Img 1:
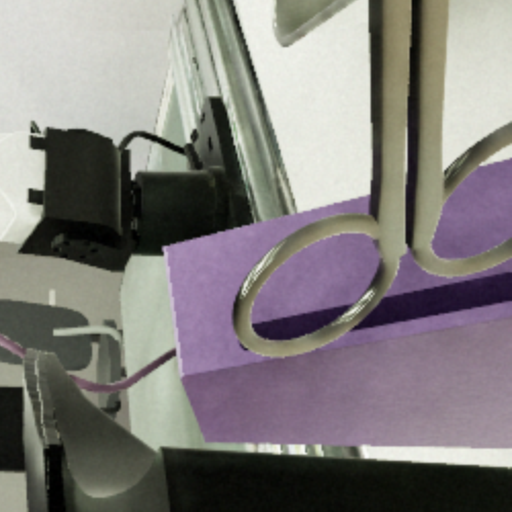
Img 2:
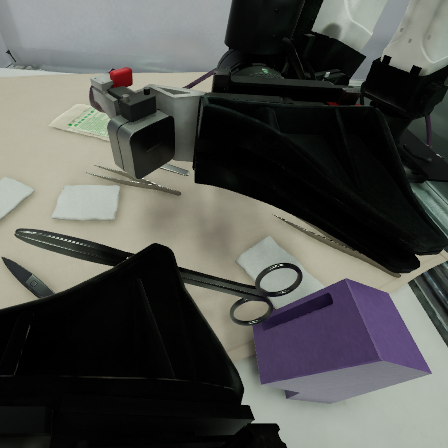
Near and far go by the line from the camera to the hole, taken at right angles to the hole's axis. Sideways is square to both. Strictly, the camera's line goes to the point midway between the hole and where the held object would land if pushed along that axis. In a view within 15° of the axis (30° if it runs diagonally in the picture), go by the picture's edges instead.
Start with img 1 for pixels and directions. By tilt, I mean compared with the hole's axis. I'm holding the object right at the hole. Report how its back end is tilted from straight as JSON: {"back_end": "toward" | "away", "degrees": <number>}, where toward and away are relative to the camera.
{"back_end": "away", "degrees": 2}
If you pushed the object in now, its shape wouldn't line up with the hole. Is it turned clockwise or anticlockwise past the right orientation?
It's turned anticlockwise past it.
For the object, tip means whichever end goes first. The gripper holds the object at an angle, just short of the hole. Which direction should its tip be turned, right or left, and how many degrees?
Left, 3 degrees
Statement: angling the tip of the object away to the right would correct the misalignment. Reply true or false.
false
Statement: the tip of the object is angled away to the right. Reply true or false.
true
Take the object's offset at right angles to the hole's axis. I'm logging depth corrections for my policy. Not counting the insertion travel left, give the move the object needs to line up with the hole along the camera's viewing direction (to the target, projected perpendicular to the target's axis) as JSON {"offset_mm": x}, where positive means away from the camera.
{"offset_mm": 5}
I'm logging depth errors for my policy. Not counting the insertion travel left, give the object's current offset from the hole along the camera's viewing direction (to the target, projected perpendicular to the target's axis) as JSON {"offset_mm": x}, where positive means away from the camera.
{"offset_mm": -5}
